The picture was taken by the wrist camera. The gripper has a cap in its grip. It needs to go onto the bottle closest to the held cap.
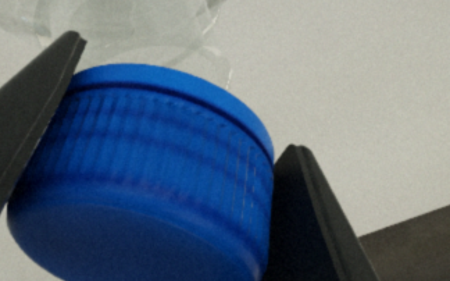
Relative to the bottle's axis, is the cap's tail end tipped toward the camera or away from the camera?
toward
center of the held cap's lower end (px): (156, 139)
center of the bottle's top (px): (147, 96)
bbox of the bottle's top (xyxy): [57, 35, 231, 145]
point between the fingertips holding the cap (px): (176, 127)
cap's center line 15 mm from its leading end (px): (130, 249)
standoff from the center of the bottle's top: 7.7 mm
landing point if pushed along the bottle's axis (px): (146, 95)
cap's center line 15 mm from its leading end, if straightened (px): (181, 251)
